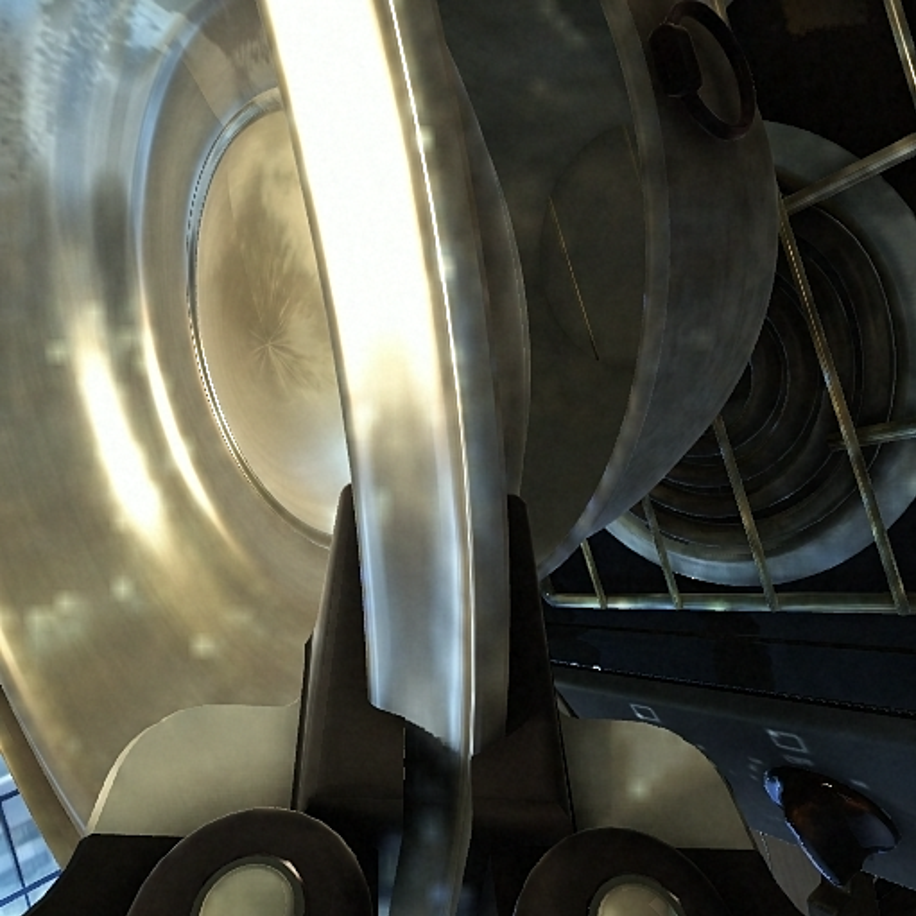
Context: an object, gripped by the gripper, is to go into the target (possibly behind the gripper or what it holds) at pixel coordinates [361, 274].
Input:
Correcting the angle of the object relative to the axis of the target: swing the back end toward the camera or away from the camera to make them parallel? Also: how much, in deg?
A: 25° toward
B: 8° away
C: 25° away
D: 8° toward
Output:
B
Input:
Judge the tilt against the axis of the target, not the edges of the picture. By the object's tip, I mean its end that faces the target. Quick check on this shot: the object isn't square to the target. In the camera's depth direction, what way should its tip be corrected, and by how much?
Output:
Toward the camera, 8°
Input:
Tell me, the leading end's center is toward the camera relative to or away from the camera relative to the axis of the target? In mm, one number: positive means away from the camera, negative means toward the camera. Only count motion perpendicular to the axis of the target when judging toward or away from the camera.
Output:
-10.6
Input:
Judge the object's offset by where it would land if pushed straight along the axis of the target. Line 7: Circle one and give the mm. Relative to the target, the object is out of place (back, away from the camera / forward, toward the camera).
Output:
Forward, toward the camera, 10.6 mm
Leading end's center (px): (306, 338)
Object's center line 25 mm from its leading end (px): (214, 350)
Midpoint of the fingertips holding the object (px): (426, 559)
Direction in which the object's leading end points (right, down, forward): [0.67, -0.24, 0.70]
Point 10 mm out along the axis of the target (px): (330, 277)
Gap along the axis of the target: 25.1 mm
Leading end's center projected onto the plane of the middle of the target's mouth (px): (388, 327)
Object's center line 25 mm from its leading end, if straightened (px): (207, 351)
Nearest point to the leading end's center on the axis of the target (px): (279, 280)
